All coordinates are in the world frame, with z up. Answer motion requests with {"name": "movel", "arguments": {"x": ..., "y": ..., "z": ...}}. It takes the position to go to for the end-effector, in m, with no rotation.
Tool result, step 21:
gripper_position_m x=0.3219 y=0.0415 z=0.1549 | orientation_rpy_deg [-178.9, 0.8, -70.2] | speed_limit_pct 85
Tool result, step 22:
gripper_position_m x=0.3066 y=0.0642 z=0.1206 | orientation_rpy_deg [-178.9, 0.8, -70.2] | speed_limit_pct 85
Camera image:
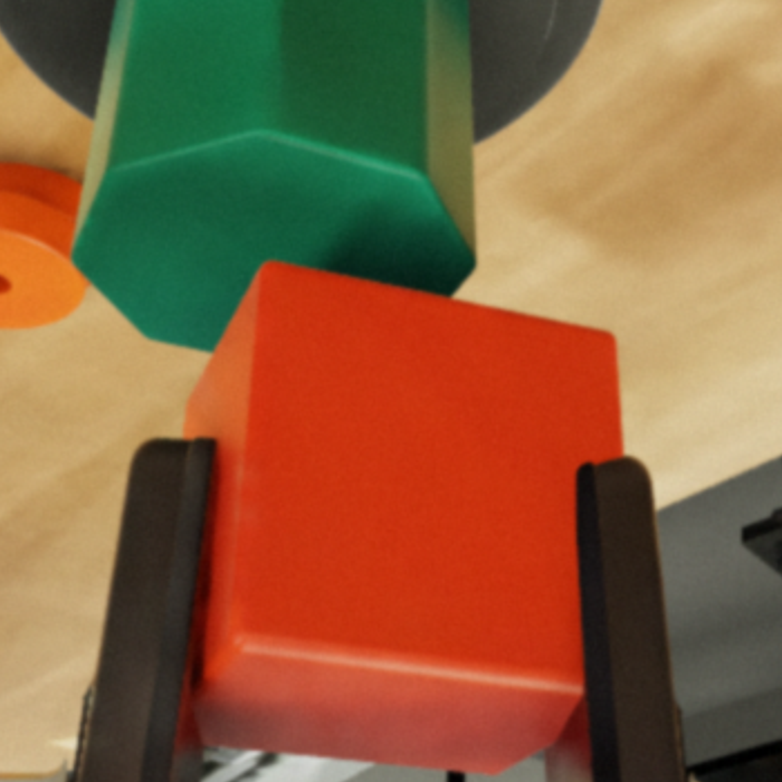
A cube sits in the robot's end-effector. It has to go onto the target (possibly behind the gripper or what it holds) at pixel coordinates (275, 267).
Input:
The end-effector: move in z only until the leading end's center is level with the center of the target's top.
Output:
{"name": "movel", "arguments": {"x": 0.3066, "y": 0.0642, "z": 0.1098}}
